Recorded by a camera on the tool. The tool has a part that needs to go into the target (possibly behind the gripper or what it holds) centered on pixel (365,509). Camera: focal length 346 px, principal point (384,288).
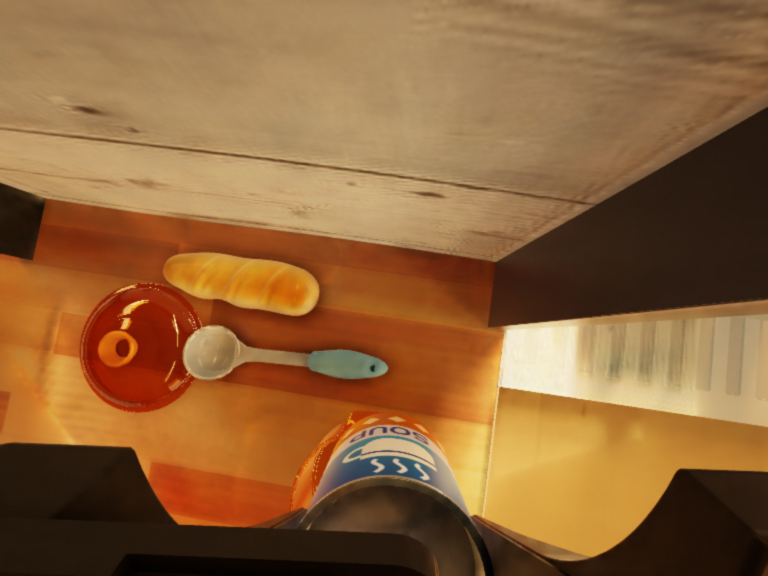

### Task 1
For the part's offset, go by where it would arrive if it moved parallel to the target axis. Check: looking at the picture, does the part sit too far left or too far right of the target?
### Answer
Too far right
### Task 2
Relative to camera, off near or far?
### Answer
Near
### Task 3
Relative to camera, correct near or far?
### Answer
Far
